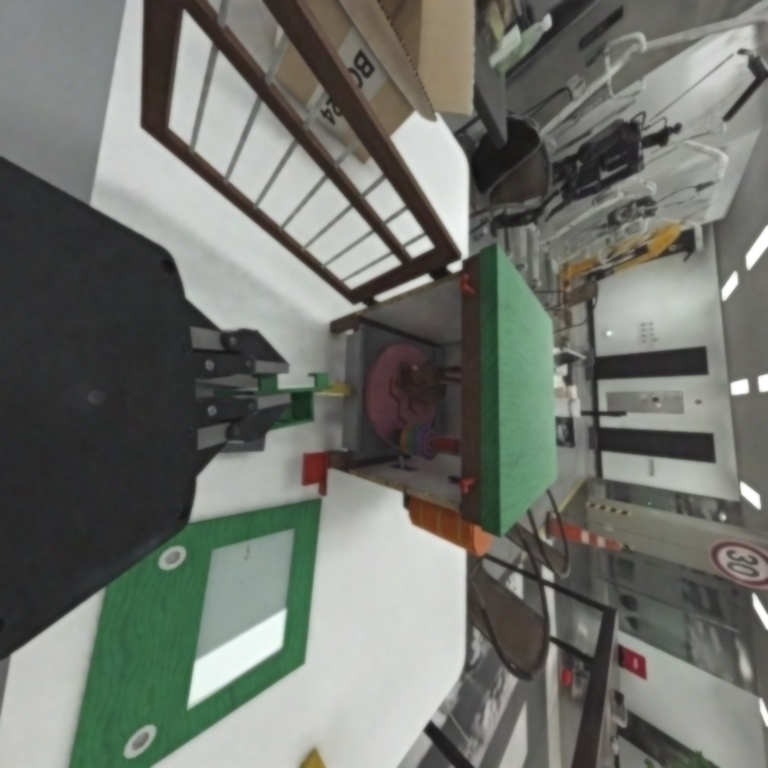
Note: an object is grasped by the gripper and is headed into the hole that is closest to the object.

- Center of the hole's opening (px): (206, 405)
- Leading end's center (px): (258, 406)
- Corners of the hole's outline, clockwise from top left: (152, 375), (255, 388), (249, 429), (142, 427)
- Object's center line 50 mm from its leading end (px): (297, 409)
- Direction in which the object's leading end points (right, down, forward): [-0.83, 0.01, 0.55]
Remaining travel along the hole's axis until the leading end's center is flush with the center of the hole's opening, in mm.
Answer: Hard to tell when looking along the axis: roughly 20 to 46 mm. A look from the side would help.
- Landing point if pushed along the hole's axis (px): (247, 406)
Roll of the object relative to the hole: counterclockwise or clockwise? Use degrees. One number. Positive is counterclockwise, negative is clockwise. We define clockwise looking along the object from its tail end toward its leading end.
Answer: 11
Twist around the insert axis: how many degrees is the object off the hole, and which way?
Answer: 11°, counterclockwise
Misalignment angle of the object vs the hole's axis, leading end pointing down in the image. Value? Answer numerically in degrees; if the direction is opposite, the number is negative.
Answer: -1
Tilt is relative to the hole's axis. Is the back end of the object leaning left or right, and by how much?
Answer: Right, 12°
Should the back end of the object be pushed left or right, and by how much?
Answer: Left, 12°
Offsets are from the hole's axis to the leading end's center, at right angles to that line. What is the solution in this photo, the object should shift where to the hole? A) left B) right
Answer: A
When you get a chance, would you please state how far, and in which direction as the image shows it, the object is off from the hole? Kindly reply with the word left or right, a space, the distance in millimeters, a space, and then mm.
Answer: right 30 mm
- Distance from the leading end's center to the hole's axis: 30 mm
